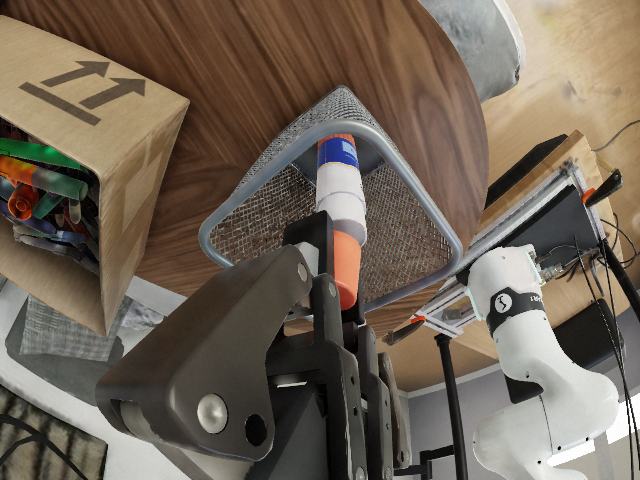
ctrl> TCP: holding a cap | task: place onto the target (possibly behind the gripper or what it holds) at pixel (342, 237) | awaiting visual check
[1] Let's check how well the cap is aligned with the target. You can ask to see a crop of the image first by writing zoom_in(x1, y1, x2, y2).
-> zoom_in(270, 180, 390, 300)
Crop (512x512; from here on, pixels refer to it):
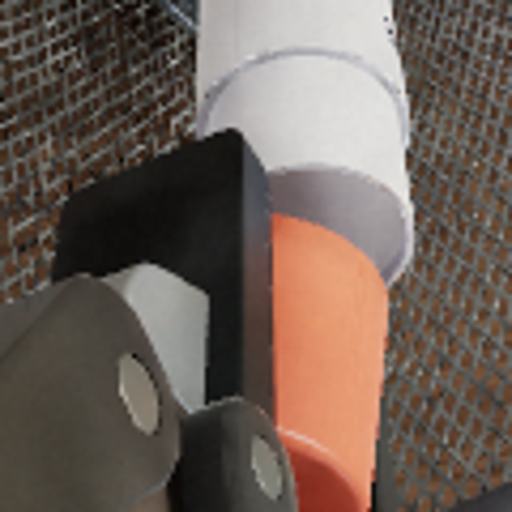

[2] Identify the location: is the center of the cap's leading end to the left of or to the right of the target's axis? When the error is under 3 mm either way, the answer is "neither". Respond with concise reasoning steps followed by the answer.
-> Leading end at [264, 296], target at [310, 244]
Gap along the axis ≈ 5.0 mm
Pushed straight on, it lands at [264, 263]
Its miss has a component of 46.7 px to the left
Scale that way ≈ 9.11 px/mm
Offset = 46.7 / 9.11 = 5.1 mm
=> Left

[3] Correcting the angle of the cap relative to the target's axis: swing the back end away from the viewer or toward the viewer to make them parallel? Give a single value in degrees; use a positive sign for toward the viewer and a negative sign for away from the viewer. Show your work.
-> If it were straight, the cap would be seen about 46° from end-on
It's seen about 51° from end-on
Its back end leans 51 - 46 = 5° away from the viewer, so its leading end points toward the viewer
=> 5

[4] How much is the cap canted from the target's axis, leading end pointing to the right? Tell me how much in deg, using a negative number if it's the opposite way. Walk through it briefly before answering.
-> Leading end at [264, 296]
10 mm back along its center line: [252, 370]
If it were straight, that would be at [265, 366]
The difference has a component of 13.2 px to the left
At about 9.75 px/mm, that's 13.2 / 9.75 = 1.4 mm
Its back end leans asin(1.4 / 10) = 8° that way, so its leading end points to the right
=> 8

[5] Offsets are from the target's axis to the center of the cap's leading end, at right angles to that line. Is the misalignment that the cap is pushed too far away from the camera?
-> Yes

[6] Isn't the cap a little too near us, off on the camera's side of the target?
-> No
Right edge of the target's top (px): [415, 240]
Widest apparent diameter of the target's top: 210 px
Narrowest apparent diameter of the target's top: 152 px
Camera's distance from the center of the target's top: 13.9 cm
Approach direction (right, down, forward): [0.02, -0.70, 0.72]
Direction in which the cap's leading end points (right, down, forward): [0.15, -0.75, 0.65]
